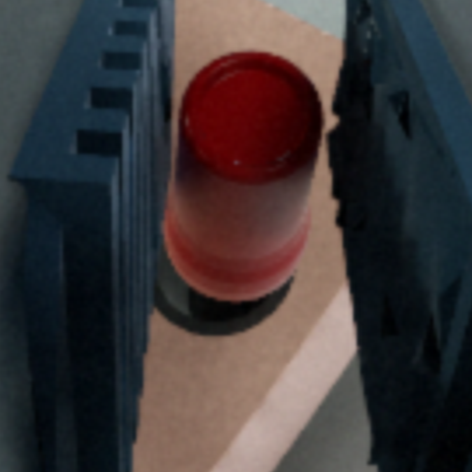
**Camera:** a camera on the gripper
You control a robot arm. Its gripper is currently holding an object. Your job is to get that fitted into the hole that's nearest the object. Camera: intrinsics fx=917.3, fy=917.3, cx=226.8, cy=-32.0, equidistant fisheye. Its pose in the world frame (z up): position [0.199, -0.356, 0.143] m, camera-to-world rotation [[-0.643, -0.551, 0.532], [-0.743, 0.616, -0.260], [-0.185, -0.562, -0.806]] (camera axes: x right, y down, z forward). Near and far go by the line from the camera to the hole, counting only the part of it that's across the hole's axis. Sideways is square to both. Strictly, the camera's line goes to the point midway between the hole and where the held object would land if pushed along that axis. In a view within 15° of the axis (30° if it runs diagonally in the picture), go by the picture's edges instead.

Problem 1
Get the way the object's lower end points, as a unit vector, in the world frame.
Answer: [0.18, 0.12, -0.98]

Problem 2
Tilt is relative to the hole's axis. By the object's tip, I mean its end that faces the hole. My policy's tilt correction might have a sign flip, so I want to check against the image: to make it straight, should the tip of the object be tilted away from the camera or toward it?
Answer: The tip should be tilted toward the camera.

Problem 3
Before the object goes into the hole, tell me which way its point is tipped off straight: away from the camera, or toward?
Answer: Away

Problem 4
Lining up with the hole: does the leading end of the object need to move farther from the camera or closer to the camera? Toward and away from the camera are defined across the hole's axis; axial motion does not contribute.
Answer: Farther

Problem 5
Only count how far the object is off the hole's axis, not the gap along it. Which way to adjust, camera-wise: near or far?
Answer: Far.

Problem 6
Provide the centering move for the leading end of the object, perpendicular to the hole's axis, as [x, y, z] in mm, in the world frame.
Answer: [5.8, 2.2, 0.0]

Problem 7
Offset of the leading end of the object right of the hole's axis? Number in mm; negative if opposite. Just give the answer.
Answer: +3.2

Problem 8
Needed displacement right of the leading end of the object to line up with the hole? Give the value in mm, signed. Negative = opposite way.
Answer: -3.2

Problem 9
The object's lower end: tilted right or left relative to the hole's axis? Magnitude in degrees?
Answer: Left, 9°

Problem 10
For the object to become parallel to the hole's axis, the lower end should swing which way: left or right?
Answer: Right

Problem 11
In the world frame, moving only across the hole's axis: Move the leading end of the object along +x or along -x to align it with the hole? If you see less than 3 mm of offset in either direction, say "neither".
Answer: +x

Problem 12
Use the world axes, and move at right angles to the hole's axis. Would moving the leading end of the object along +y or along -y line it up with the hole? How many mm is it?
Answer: +y, 2.2 mm
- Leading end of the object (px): (235, 233)
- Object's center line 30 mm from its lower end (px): (250, 124)
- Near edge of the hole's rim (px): (251, 311)
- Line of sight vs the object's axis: 15°
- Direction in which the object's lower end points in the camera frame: [-0.03, 0.52, 0.85]
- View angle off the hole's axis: 20°
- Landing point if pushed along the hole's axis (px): (262, 281)
